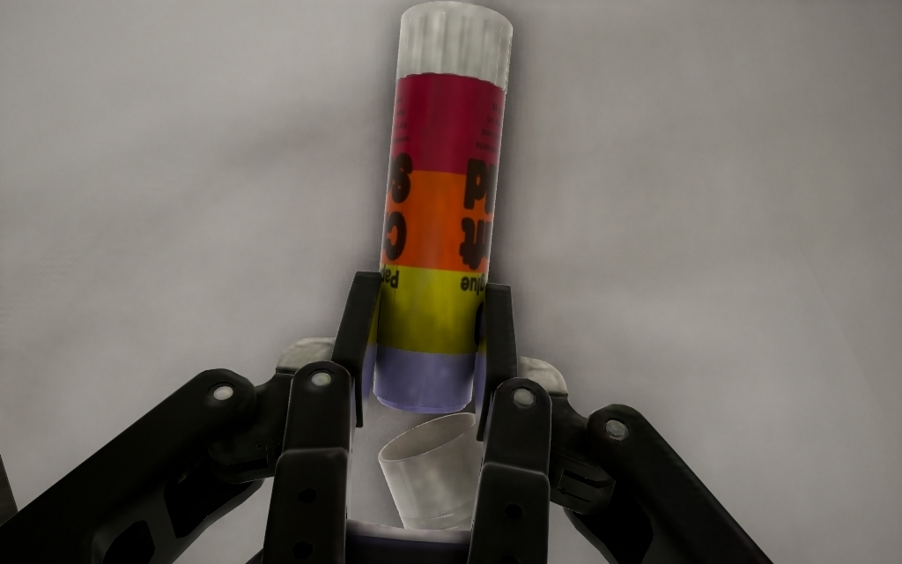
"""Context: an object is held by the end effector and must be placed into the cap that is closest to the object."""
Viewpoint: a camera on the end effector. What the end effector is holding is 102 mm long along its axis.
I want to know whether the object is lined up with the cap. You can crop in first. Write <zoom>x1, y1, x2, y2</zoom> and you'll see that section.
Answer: <zoom>170, 24, 710, 564</zoom>
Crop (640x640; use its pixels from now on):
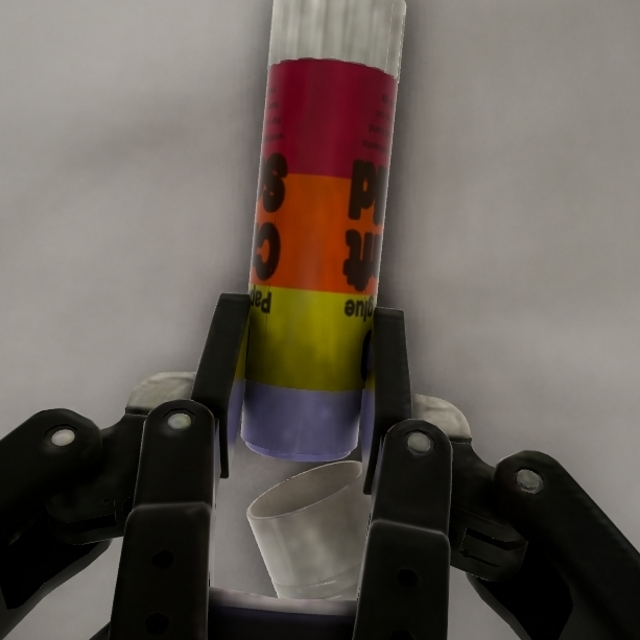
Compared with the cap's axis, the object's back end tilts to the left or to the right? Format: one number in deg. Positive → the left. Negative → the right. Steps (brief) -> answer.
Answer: Leading end at [298, 448]
50 mm back along its center line: [318, 231]
If it were straight, that would be at [219, 244]
The difference has a component of 96.5 px to the right
At about 4.4 px/mm, that's 96.5 / 4.4 = 21.9 mm
Its back end leans asin(21.9 / 50) = 26° that way, so its leading end points to the left
=> -26
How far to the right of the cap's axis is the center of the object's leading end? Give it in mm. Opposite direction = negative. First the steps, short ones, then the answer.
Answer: Leading end at [298, 448], cap at [305, 488]
Gap along the axis ≈ 8.9 mm
Pushed straight in, it lands at [312, 483]
Its miss has a component of 7.6 px to the right
Scale that way ≈ 4.39 px/mm
Offset = 7.6 / 4.39 = 1.7 mm
=> 1.7
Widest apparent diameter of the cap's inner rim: 120 px
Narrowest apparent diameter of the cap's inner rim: 33 px
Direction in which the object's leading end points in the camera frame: [-0.09, 0.99, 0.04]
